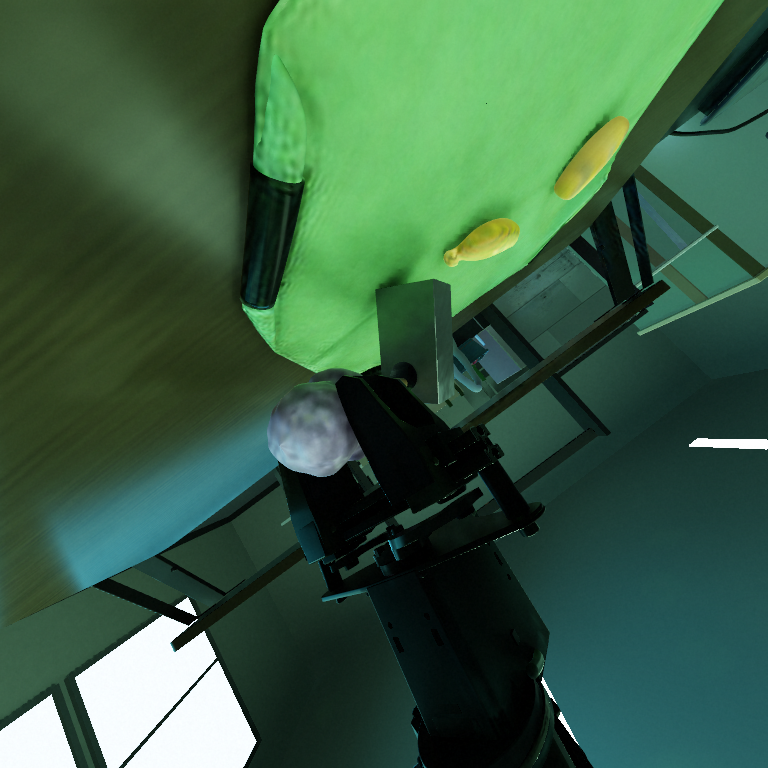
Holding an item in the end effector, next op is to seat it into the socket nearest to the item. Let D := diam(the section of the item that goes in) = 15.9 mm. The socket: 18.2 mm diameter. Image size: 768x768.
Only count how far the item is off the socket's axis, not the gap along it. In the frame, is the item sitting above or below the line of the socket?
Below

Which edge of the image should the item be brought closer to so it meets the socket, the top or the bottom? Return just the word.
top

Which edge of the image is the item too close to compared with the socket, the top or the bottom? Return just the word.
bottom

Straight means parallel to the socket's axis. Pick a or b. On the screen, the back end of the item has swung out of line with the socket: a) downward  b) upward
a

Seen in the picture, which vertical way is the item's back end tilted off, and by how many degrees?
Down, 3°
